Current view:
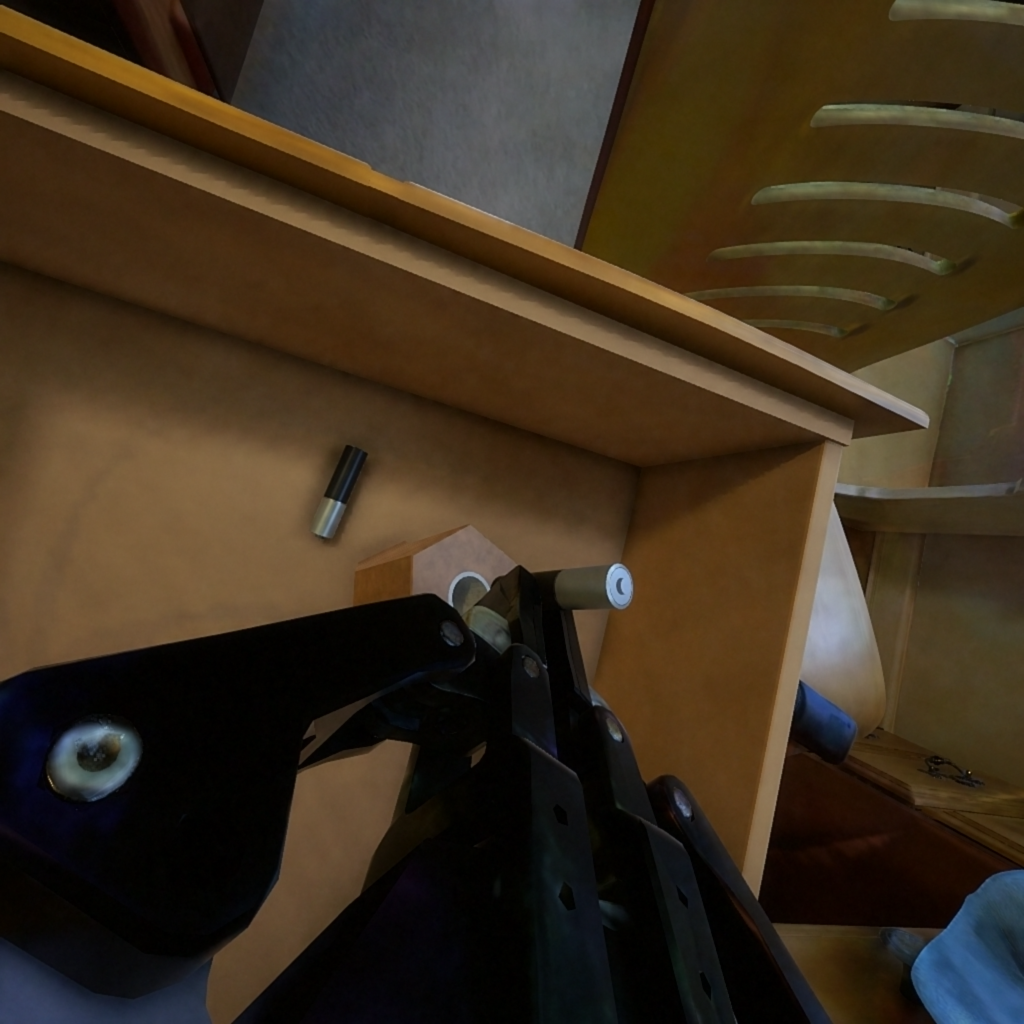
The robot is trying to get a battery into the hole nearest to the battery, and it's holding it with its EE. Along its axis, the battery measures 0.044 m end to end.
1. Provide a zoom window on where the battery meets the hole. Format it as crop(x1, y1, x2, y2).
crop(330, 460, 590, 720)
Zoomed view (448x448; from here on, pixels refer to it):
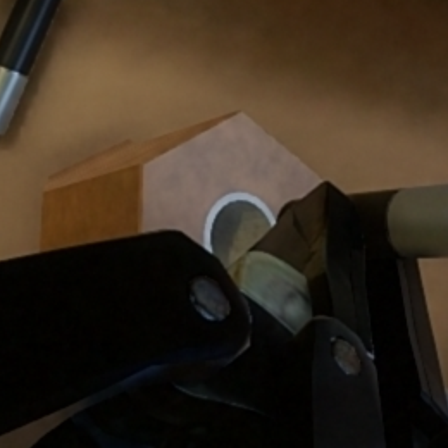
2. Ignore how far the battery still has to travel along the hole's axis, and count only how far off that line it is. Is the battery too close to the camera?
Yes.
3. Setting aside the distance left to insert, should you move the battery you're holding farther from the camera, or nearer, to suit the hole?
Farther
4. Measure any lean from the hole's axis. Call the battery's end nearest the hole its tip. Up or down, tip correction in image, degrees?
Down 3°
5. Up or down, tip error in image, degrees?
Up 3°
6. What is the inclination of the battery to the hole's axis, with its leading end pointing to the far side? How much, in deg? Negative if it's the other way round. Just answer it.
0
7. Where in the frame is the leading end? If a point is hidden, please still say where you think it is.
(296, 229)
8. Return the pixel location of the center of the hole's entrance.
(243, 239)
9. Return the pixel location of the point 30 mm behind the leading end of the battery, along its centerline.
(430, 222)
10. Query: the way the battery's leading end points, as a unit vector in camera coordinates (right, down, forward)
[-0.67, 0.16, 0.73]
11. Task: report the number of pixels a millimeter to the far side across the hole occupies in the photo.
4.1
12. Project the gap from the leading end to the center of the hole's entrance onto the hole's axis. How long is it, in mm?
23.5 mm
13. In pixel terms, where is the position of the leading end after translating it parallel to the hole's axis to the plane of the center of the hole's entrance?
(218, 240)
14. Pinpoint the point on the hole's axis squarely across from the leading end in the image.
(321, 229)
